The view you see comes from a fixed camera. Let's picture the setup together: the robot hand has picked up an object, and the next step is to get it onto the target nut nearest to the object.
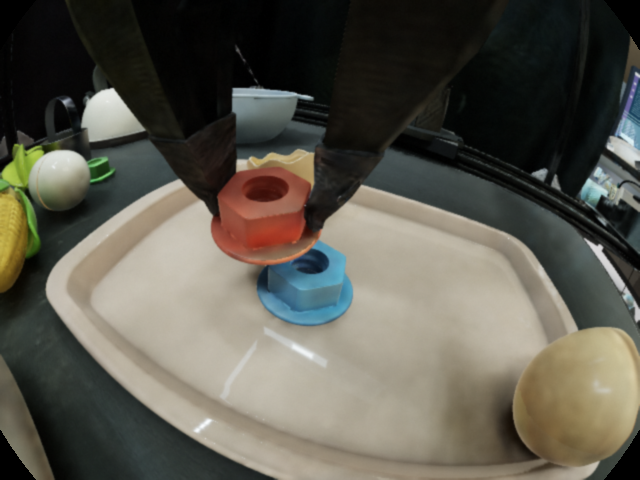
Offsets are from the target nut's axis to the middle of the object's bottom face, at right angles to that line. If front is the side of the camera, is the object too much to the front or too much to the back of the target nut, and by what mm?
Too much to the back, 3 mm.

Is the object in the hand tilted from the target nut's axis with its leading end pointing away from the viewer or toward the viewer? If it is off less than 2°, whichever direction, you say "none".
away
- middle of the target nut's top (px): (309, 260)
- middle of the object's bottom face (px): (266, 223)
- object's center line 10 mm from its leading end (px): (265, 197)
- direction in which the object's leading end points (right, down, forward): [-0.11, 0.71, 0.70]
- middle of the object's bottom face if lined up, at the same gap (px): (313, 233)
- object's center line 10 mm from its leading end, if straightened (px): (267, 194)
